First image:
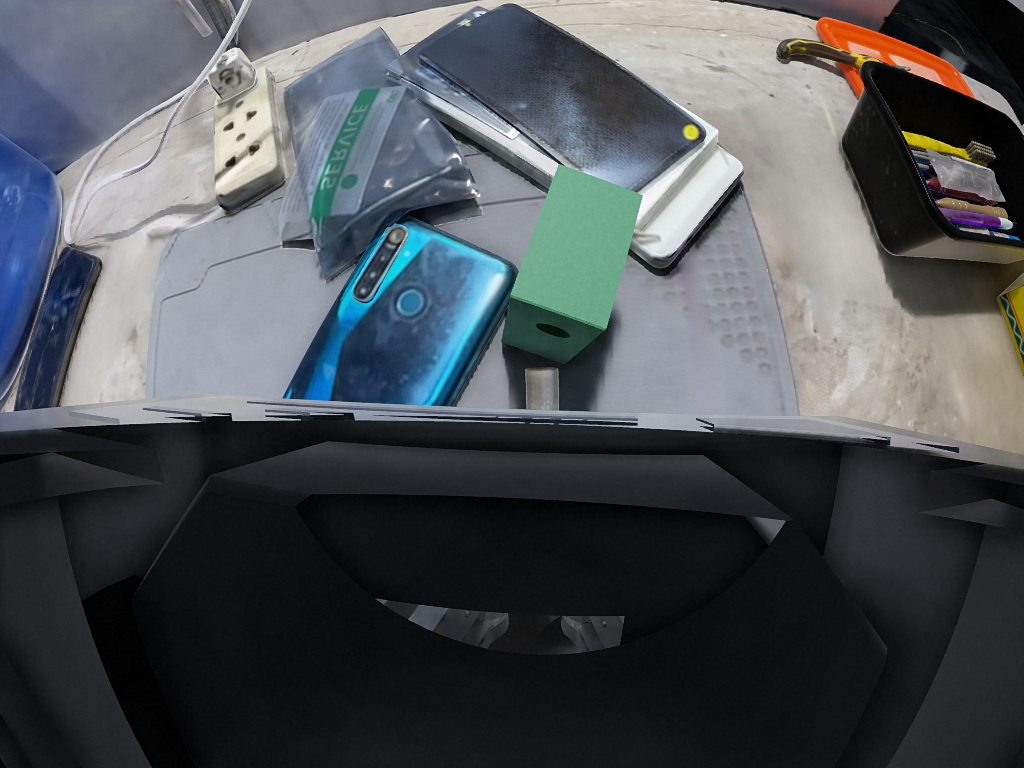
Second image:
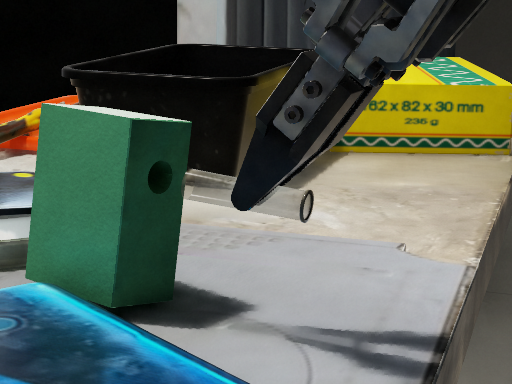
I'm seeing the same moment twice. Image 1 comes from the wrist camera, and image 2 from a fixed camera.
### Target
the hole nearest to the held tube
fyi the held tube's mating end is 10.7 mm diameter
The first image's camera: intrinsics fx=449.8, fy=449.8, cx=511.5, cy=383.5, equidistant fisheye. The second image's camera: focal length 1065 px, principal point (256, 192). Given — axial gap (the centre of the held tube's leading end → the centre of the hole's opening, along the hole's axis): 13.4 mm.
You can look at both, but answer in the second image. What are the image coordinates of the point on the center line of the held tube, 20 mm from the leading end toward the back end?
(241, 193)
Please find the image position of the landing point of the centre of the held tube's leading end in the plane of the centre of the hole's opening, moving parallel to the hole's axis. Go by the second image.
(161, 178)
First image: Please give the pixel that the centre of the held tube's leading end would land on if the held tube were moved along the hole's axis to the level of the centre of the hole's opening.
(554, 331)
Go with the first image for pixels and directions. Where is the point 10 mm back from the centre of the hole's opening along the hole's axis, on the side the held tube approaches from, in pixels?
(543, 358)
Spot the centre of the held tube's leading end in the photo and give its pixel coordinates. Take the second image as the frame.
(188, 183)
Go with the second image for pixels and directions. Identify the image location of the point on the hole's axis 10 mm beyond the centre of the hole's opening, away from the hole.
(180, 181)
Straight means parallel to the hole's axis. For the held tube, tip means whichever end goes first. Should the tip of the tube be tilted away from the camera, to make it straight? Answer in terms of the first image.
Yes
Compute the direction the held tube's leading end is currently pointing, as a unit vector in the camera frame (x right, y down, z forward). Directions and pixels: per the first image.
[-0.02, -1.00, 0.08]
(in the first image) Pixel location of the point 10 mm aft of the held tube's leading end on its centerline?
(542, 399)
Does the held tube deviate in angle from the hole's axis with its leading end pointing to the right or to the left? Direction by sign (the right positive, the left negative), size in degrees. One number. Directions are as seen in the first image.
-19.6
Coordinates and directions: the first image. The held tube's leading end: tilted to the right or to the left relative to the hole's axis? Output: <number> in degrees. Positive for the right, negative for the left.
-19.6
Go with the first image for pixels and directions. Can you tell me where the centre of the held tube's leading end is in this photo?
(541, 369)
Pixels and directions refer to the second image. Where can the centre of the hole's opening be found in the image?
(160, 177)
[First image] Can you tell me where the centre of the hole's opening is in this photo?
(552, 330)
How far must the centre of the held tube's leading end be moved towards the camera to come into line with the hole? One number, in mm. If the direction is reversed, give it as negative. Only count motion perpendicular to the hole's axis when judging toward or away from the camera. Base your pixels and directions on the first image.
0.3
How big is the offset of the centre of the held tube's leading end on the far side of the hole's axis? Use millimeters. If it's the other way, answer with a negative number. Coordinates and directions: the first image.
0.3
